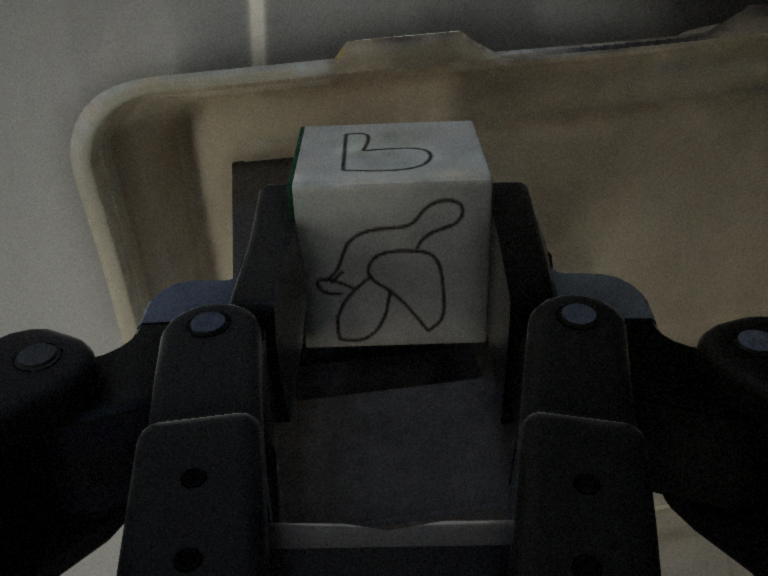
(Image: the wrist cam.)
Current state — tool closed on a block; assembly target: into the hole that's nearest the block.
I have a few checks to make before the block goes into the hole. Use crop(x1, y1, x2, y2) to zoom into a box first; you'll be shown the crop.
crop(180, 10, 600, 430)
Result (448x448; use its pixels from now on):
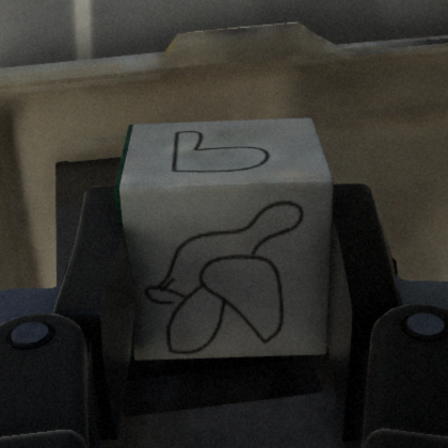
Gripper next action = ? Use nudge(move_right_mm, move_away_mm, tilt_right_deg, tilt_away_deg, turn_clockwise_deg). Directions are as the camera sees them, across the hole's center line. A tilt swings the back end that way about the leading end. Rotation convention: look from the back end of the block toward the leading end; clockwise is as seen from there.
nudge(-3.0, -1.6, 0, -6, -9)
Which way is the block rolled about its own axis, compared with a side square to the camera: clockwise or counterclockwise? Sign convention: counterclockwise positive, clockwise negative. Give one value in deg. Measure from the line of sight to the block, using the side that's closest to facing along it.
-1
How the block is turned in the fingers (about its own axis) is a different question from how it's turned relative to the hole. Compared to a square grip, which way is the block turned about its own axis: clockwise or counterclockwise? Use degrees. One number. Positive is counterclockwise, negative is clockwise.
1
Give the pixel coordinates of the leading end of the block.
x=226, y=313
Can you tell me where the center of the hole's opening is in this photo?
x=210, y=347
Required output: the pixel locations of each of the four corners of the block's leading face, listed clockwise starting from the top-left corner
x=141, y=276, x=311, y=271, x=327, y=356, x=127, y=362
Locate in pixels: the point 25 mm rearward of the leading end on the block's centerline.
x=221, y=176
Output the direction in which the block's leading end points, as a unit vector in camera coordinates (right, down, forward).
[0.04, 0.87, 0.49]
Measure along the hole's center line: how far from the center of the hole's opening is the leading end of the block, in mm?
6.2 mm
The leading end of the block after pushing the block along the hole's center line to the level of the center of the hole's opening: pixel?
x=227, y=341
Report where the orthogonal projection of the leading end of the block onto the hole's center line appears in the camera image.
x=209, y=319
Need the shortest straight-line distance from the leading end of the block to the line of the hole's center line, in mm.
3.4 mm
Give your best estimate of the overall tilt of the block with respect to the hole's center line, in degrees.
6°
